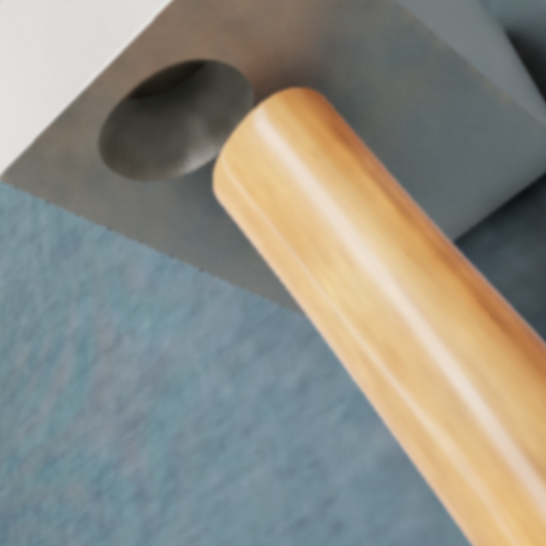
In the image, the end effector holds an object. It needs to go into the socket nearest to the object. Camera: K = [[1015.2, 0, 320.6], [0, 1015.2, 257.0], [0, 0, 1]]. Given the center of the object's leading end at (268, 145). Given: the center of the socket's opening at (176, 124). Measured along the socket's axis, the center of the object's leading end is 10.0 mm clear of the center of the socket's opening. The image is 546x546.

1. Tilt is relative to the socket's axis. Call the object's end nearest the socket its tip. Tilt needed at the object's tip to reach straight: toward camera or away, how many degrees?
Toward, 6°

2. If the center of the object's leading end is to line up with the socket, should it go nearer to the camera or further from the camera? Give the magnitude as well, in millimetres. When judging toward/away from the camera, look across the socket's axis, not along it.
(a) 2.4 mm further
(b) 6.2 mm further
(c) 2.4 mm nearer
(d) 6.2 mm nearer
c

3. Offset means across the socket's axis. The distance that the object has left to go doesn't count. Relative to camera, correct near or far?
Near

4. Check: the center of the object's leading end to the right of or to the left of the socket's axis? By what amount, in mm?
16.0 mm right

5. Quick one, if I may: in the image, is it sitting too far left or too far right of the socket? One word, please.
right
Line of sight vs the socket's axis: 43°
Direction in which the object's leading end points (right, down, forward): [-0.48, -0.59, 0.65]
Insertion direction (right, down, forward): [-0.25, -0.75, 0.61]
